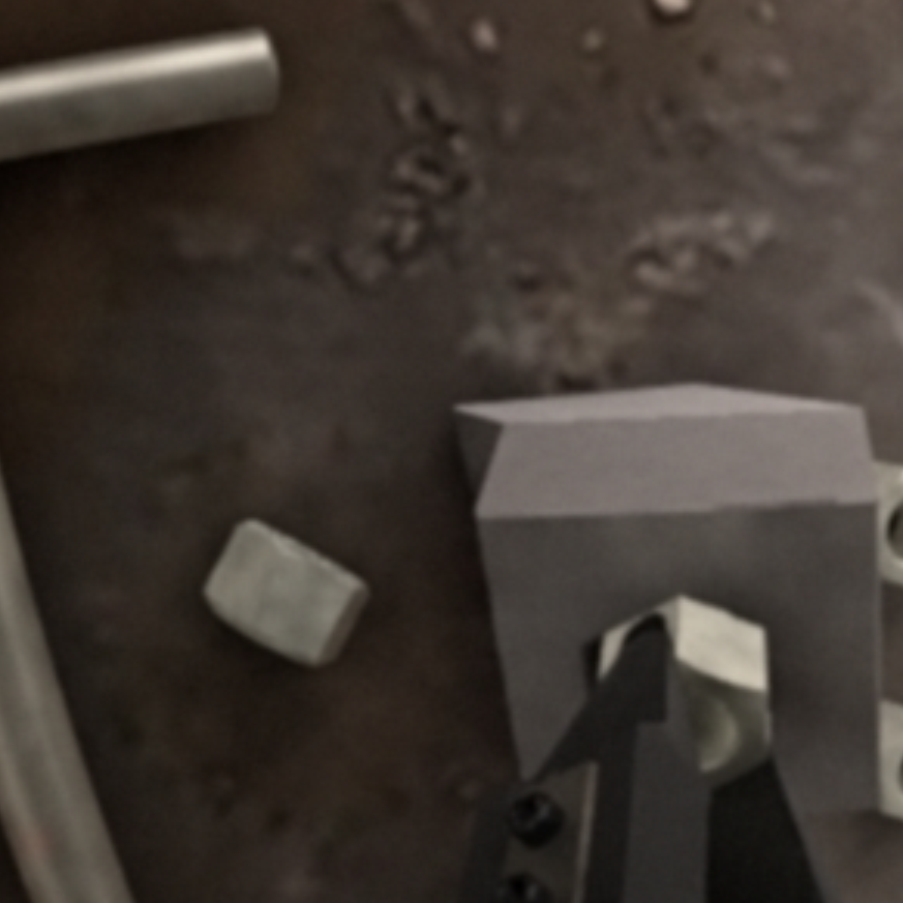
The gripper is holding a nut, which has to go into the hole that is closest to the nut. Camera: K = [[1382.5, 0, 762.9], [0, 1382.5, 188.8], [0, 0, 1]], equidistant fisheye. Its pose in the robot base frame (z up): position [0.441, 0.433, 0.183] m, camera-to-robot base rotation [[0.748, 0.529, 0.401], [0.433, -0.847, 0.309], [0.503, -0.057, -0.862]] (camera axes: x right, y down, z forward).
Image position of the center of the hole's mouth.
[667, 681]
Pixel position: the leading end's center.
[687, 659]
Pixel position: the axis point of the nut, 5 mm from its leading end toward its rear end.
[686, 685]
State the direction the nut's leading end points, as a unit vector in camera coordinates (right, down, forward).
[-0.01, -0.35, 0.94]
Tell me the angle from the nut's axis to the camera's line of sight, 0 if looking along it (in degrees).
40°
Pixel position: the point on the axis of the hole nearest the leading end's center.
[665, 706]
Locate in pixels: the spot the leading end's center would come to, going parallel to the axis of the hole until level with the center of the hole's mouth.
[689, 634]
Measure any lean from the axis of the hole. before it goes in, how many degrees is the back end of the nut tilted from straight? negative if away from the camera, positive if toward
-3°
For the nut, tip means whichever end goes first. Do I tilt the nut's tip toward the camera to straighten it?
No.
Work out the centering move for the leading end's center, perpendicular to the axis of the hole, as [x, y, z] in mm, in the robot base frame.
[2.5, -6.9, -3.9]
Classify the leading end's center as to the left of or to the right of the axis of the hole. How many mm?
Right, 3 mm
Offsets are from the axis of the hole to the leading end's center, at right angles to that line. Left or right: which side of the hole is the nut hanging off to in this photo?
right
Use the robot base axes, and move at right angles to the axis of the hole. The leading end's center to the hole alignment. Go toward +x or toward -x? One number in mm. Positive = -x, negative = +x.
-2
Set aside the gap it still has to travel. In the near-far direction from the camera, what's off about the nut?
It's too near the camera.
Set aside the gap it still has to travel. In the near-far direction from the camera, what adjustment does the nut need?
Move it farther from the camera.
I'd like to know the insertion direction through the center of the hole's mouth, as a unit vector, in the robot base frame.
[0.21, 0.54, -0.81]
